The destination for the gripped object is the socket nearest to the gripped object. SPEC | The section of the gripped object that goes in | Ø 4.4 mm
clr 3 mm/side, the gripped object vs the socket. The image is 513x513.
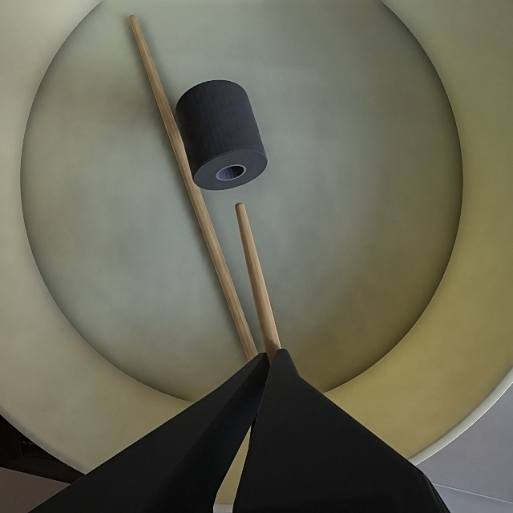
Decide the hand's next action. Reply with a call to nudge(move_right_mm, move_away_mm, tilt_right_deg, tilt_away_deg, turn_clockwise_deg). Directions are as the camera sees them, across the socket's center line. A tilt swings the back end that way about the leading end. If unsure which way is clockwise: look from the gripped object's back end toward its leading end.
nudge(0.4, 0.0, 3, -3, 0)
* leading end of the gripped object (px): (238, 203)
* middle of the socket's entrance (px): (231, 172)
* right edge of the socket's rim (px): (244, 169)
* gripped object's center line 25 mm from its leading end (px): (253, 266)
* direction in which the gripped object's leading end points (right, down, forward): [-0.23, -0.97, 0.09]
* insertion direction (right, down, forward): [-0.27, -0.95, 0.15]
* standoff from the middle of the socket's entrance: 12.5 mm
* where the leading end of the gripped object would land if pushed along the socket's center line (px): (230, 173)
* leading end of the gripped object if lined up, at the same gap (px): (239, 202)
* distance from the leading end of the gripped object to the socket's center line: 0.4 mm
